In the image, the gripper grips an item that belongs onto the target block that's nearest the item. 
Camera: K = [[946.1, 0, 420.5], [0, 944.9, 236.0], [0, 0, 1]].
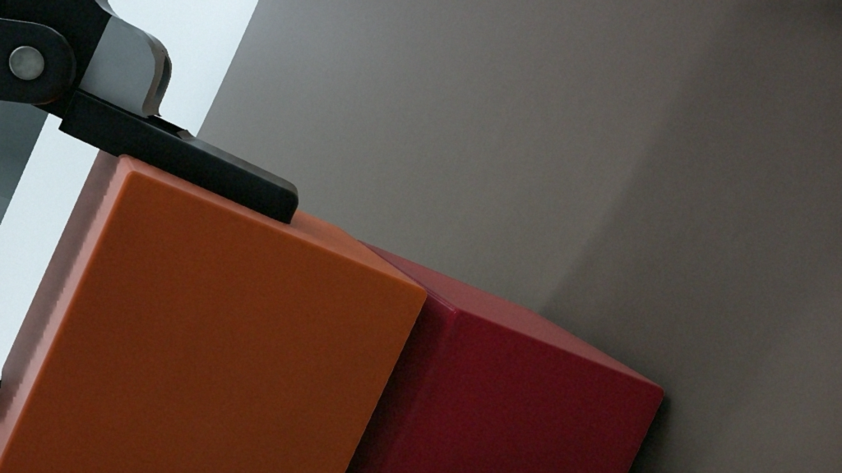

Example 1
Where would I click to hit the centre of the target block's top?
(342, 388)
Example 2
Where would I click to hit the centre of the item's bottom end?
(324, 378)
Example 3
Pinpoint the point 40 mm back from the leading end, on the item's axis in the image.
(110, 305)
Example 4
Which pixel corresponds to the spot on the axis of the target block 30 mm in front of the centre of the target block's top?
(187, 340)
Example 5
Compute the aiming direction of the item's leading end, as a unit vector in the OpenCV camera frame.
[0.83, 0.36, 0.42]
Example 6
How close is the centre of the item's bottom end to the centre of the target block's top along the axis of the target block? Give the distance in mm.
2.7 mm
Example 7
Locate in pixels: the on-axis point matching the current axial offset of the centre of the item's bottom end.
(329, 384)
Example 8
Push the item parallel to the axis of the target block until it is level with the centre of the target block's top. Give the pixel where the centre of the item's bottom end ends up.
(336, 382)
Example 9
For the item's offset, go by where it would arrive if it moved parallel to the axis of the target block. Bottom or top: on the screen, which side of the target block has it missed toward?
top
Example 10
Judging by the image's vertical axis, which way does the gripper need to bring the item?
Down
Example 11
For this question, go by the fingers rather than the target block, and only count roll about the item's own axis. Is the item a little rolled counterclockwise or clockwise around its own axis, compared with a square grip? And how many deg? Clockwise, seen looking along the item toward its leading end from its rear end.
counterclockwise, 1 degree
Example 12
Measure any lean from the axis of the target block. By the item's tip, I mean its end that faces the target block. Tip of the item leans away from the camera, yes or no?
No
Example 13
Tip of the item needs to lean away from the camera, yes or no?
Yes
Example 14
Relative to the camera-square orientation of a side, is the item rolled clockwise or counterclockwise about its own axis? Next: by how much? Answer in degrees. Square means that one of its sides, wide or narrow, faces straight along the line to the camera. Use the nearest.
clockwise, 14 degrees
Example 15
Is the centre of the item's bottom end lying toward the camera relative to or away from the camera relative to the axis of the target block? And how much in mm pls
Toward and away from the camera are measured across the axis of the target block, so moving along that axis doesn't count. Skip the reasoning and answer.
away, 2.9 mm
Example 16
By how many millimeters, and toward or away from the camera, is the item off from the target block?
2.9 mm away from the camera.
